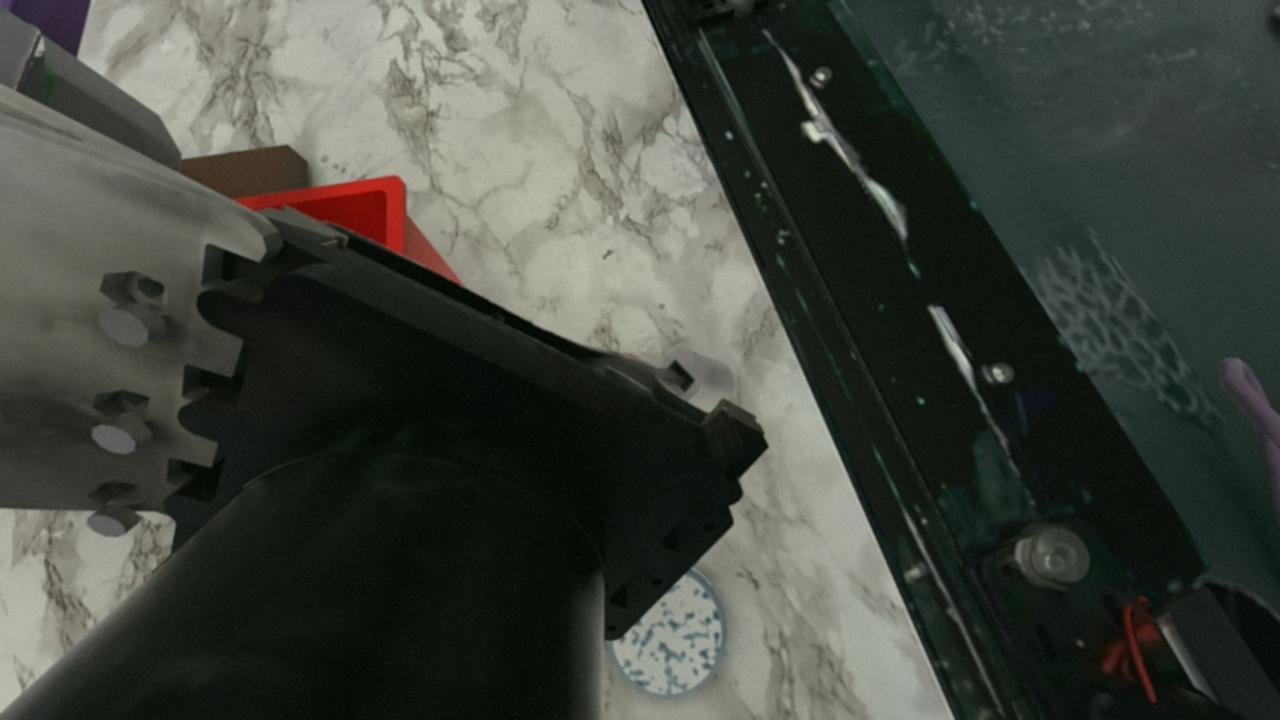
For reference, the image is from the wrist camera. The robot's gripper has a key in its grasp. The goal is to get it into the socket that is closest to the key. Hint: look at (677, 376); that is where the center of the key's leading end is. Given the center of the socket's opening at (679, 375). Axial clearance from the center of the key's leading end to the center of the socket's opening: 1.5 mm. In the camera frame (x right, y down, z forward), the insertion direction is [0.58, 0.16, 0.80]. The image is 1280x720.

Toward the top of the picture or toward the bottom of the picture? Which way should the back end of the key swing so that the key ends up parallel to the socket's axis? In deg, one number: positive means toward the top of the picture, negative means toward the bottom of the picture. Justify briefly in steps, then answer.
Leading end at (677, 376)
10 mm back along its center line: (667, 376)
If it were straight, that would be at (667, 373)
The difference has a component of 2.7 px toward the bottom of the picture
At about 2.07 px/mm, that's 2.7 / 2.07 = 1.3 mm
Its back end leans asin(1.3 / 10) = 7° that way, so its leading end points toward the top of the picture
Answer: 7
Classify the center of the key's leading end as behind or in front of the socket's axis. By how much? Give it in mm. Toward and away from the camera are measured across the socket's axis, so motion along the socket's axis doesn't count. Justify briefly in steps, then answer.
Leading end at (677, 376), socket at (679, 375)
Gap along the axis ≈ 1.5 mm
Pushed straight in, it lands at (679, 377)
Its miss has a component of 0.3 px away from the viewer
Scale that way ≈ 1.7 px/mm
Offset = 0.3 / 1.7 = 0.2 mm
Answer: behind, 0.2 mm
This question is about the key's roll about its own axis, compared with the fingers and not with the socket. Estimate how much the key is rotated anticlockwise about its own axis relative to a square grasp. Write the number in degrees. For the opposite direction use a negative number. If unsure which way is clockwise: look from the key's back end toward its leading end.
0
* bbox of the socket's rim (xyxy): [667, 361, 693, 390]
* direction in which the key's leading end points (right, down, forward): [0.59, 0.03, 0.81]
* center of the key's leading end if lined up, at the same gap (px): (678, 375)
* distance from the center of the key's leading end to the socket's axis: 0.8 mm
